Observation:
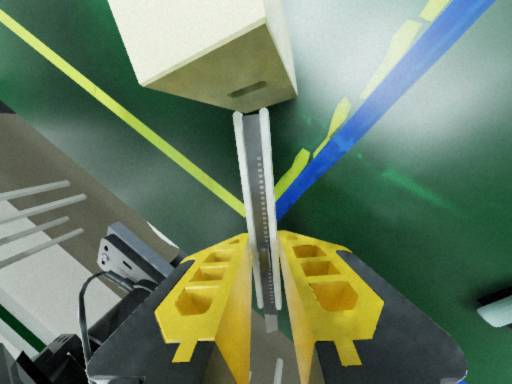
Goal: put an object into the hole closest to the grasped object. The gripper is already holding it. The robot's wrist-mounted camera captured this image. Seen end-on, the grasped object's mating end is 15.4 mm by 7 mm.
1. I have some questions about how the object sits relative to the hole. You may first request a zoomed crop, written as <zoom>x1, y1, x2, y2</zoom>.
<zoom>140, 30, 330, 220</zoom>
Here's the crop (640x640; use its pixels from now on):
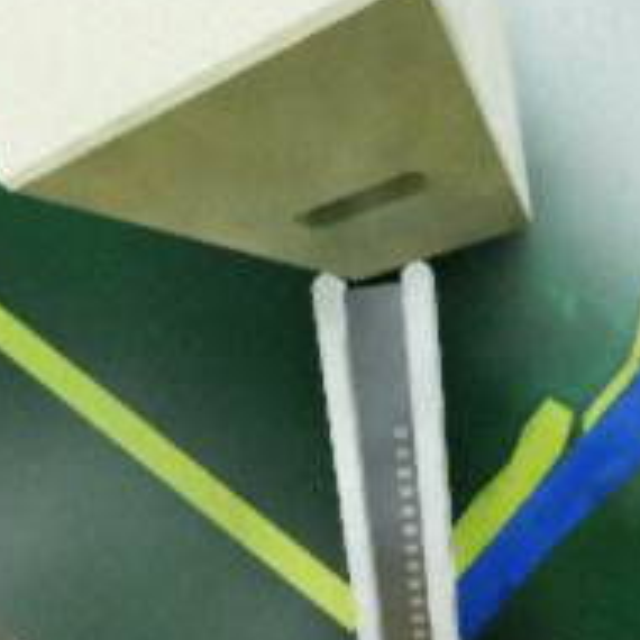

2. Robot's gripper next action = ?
Swing the object's back end 7° right, pivoting on its leading end. Twist it 10° counterclockwise, as seen from its back end. Move the object 4.9 mm to the near side. Then push it straight in.

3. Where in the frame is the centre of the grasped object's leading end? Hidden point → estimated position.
(372,270)

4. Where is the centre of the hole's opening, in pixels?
(361,202)

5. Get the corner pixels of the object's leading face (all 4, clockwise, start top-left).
(307,274), (429,257), (433,267), (322,282)

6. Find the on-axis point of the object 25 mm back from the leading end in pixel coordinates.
(391,462)

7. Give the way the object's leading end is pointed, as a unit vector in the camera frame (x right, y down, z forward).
[-0.10, -0.95, -0.31]

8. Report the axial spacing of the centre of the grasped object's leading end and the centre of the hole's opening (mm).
6.4 mm

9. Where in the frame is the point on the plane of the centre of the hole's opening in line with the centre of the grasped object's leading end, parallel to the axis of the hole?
(360,216)

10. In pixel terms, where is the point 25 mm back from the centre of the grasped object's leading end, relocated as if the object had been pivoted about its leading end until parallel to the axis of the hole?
(412,459)

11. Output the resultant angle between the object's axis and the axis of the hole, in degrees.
7°
